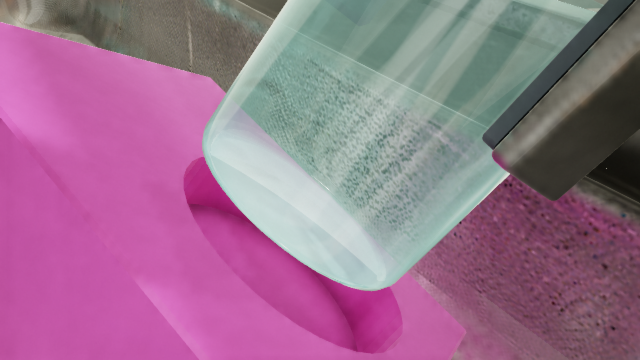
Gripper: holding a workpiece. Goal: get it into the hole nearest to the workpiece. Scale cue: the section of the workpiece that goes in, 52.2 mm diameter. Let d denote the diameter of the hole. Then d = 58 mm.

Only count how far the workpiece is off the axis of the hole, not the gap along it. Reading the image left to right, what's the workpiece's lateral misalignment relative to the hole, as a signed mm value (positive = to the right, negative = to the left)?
-5 mm
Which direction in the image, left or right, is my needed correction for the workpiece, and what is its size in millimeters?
Right, 5 mm
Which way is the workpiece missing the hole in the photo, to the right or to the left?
It's missing it to the left.
